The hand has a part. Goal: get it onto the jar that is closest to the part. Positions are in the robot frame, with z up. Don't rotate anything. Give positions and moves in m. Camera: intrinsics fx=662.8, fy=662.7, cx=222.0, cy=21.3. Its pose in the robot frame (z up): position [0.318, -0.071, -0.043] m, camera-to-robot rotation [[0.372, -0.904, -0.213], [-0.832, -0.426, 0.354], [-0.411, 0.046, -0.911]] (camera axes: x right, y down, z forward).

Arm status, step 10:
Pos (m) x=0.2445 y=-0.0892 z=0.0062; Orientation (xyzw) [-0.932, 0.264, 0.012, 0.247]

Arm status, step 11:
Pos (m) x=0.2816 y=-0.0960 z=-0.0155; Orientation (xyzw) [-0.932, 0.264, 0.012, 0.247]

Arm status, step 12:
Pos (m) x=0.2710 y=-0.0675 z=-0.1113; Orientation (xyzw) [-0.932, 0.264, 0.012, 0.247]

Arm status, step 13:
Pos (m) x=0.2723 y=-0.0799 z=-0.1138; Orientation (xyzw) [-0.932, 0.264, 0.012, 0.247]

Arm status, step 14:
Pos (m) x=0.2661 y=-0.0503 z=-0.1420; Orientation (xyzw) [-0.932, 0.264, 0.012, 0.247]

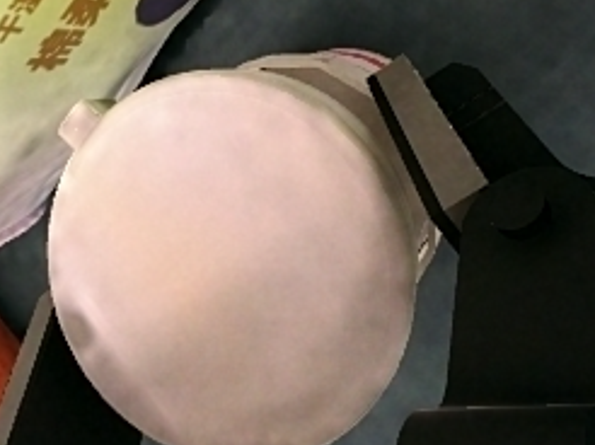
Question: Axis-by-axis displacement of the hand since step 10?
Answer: x=0.0216 y=0.0389 z=-0.1482
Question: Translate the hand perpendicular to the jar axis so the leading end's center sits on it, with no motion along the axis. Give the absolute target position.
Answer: x=0.2679 y=-0.0513 z=-0.1420
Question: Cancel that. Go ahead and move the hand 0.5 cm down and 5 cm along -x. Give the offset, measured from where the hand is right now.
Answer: x=-0.0500 y=0.0000 z=-0.0050
